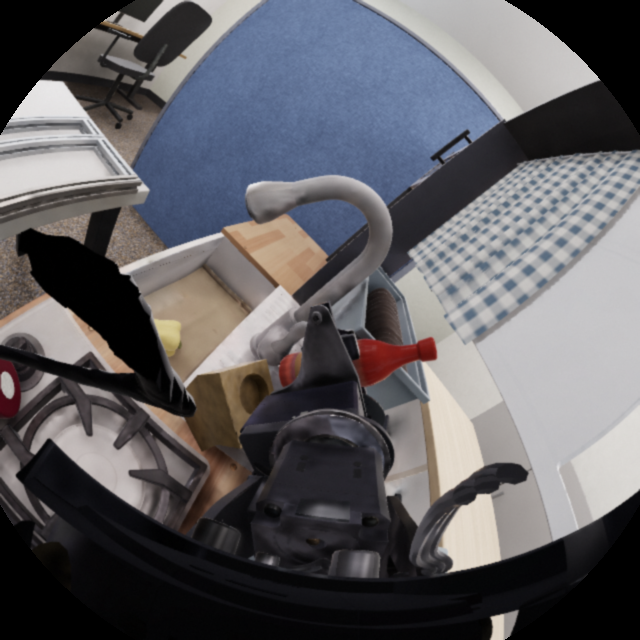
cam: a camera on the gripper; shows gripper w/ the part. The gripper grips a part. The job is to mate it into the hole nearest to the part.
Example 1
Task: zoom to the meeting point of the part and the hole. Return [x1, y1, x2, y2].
[190, 300, 460, 570]
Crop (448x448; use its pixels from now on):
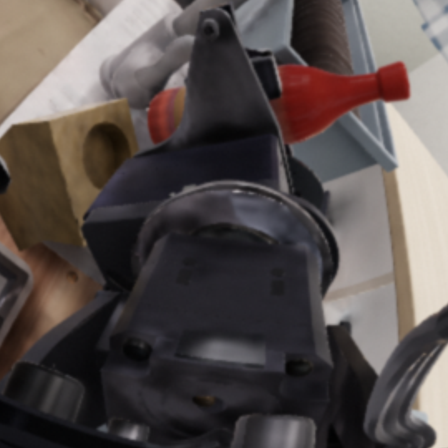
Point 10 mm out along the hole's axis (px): (123, 156)
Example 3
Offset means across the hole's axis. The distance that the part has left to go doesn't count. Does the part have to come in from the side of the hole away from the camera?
Yes
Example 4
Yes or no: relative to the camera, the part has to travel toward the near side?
Yes
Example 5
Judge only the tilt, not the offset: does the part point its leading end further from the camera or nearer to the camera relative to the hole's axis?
Nearer
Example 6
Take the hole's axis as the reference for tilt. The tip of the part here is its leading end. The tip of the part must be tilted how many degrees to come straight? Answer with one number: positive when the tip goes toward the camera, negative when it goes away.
-5°
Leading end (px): (161, 125)
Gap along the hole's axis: 22 mm
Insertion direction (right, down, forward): [-0.87, 0.21, 0.44]
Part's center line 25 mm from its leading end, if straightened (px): (206, 120)
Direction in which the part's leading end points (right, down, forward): [-0.90, 0.22, 0.36]
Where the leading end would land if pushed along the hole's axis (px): (126, 129)
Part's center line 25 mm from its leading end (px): (207, 118)
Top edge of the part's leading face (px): (157, 96)
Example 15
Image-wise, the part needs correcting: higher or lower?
Lower
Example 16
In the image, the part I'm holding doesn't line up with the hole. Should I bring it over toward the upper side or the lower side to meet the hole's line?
lower
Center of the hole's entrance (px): (108, 156)
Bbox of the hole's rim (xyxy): [82, 122, 131, 192]
